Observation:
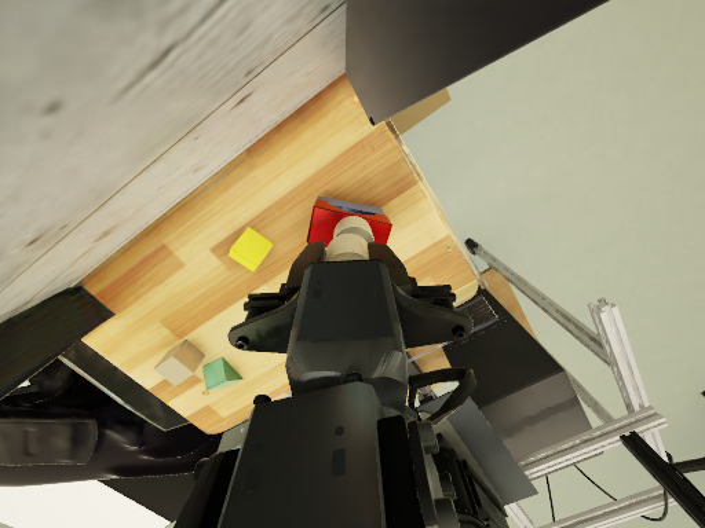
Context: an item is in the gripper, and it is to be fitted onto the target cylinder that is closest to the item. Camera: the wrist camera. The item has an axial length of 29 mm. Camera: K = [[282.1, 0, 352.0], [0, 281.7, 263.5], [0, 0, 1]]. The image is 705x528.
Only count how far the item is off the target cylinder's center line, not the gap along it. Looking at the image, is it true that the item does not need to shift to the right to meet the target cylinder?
No
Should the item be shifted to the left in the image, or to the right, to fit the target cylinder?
It should be shifted to the right.
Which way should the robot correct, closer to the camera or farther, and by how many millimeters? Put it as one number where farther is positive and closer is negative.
-1.7 mm
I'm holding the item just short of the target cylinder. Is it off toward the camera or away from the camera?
It's off away from the camera.
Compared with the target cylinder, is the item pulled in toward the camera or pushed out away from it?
Pushed out
